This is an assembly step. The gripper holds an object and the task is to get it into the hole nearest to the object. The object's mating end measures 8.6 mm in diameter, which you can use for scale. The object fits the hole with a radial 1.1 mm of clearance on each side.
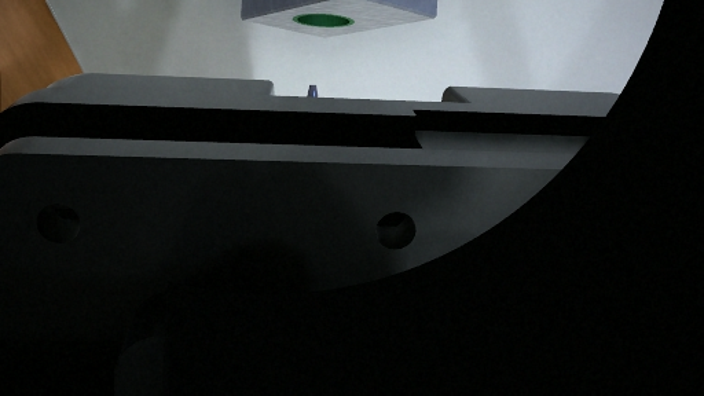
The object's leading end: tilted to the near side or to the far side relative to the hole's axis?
Near side
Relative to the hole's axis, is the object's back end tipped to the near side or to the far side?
Far side
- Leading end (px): (312, 85)
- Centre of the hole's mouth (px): (323, 20)
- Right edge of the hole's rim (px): (349, 22)
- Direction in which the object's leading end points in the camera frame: [0.03, -1.00, -0.07]
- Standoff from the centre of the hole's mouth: 13.6 mm
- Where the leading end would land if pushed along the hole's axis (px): (315, 18)
